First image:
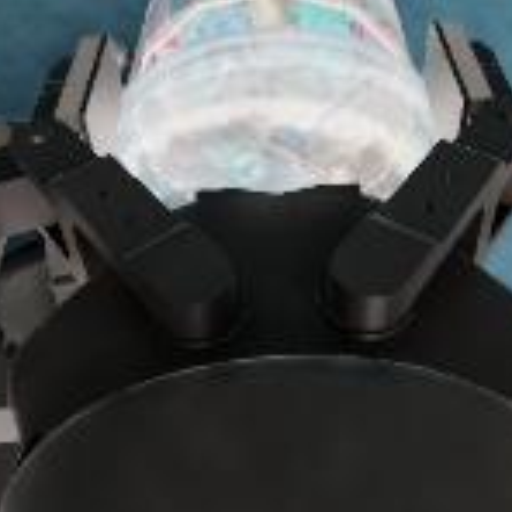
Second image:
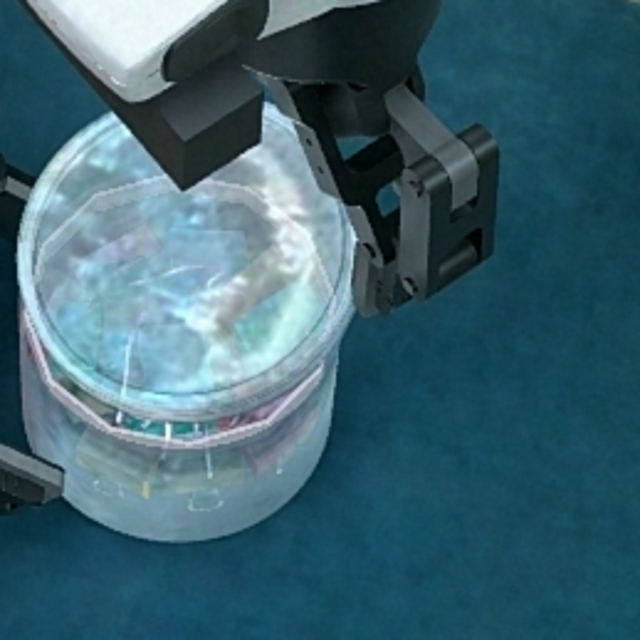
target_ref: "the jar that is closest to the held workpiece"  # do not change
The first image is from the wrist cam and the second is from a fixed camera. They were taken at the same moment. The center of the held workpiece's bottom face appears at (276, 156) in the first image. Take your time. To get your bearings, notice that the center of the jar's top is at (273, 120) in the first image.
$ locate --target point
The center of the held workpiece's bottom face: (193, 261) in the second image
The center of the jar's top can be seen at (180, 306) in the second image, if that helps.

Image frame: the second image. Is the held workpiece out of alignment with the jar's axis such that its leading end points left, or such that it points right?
Right
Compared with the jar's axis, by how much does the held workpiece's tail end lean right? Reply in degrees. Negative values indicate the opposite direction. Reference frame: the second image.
-8
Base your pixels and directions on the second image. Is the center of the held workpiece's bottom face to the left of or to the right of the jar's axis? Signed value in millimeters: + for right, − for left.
3.4
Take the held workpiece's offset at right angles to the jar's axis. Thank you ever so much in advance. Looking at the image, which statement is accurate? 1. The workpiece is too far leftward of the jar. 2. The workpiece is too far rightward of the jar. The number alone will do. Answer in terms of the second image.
2
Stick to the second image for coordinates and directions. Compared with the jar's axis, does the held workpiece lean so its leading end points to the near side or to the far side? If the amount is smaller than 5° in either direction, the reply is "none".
Far side
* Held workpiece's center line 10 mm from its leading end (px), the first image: (277, 182)
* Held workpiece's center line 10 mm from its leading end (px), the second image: (188, 248)
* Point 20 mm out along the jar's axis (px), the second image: (181, 272)
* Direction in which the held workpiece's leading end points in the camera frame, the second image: [0.13, 0.39, 0.91]
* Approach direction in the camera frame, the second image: [-0.02, 0.51, 0.86]
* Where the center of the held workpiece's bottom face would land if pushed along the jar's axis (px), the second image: (191, 301)
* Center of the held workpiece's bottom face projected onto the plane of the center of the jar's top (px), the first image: (275, 111)
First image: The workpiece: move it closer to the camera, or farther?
Farther
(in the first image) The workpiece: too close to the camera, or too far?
Too close
